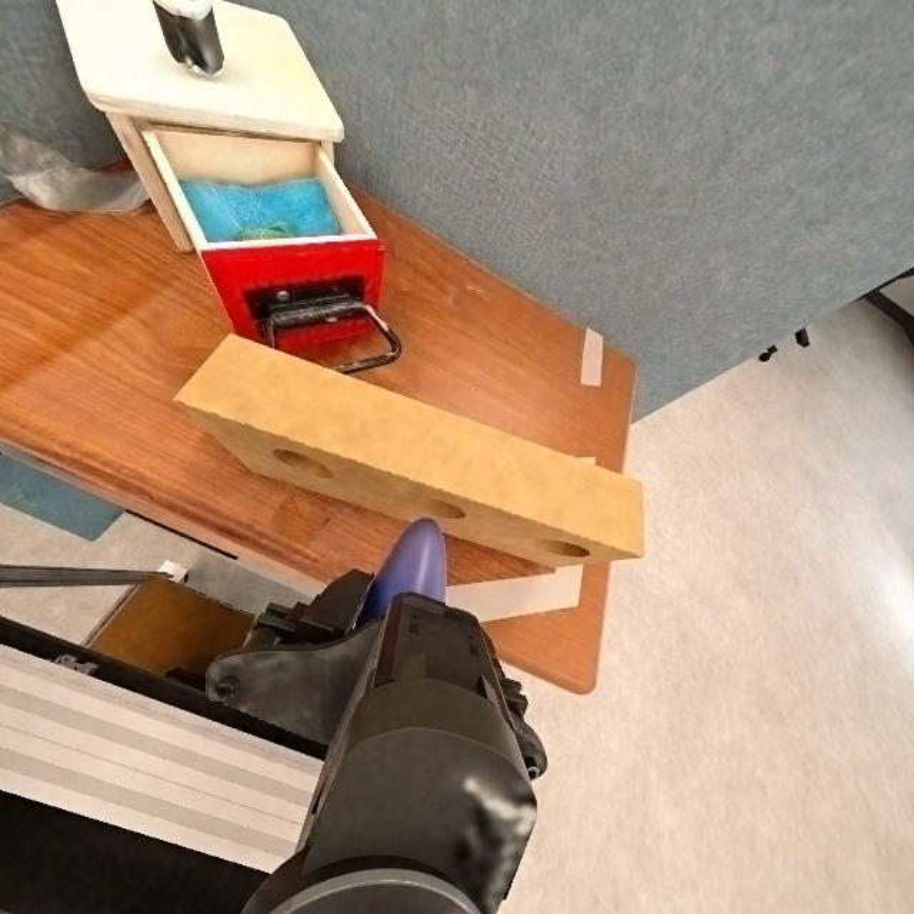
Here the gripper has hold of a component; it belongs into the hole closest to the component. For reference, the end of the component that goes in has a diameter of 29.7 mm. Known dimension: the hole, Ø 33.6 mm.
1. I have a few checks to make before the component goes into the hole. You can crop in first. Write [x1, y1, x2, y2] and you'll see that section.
[330, 420, 480, 570]
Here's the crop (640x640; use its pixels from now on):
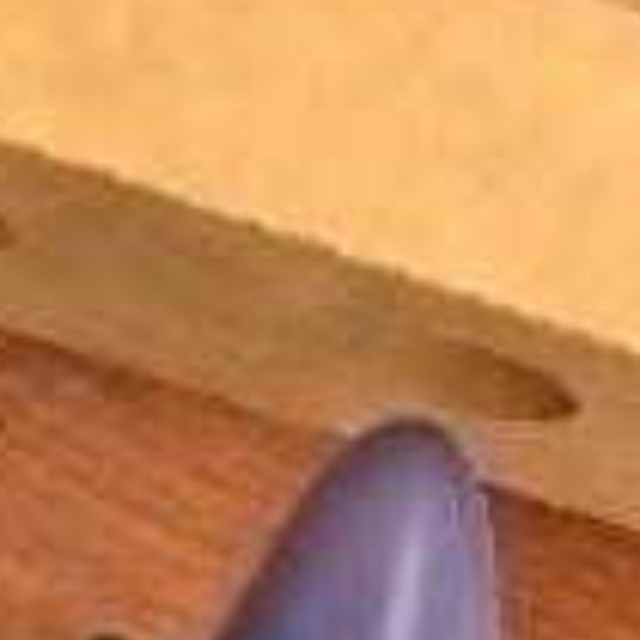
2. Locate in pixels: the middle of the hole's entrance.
[460, 378]
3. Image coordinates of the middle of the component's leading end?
[424, 420]
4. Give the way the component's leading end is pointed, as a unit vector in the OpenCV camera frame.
[0.23, -0.85, 0.47]
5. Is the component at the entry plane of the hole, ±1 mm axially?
No
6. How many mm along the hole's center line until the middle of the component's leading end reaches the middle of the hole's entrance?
9.2 mm
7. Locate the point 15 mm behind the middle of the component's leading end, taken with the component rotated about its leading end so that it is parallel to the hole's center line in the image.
[388, 535]
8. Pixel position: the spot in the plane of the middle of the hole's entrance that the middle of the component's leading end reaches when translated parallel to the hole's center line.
[444, 353]
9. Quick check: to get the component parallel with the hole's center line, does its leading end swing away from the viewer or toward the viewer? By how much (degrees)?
2° toward
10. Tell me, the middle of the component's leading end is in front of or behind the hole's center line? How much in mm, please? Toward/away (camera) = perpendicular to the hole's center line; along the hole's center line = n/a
Unclear from this view: probably between 17.0 mm in front and 4.0 mm in front. I'd look again from closer, or from another side.
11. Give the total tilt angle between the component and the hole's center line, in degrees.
2
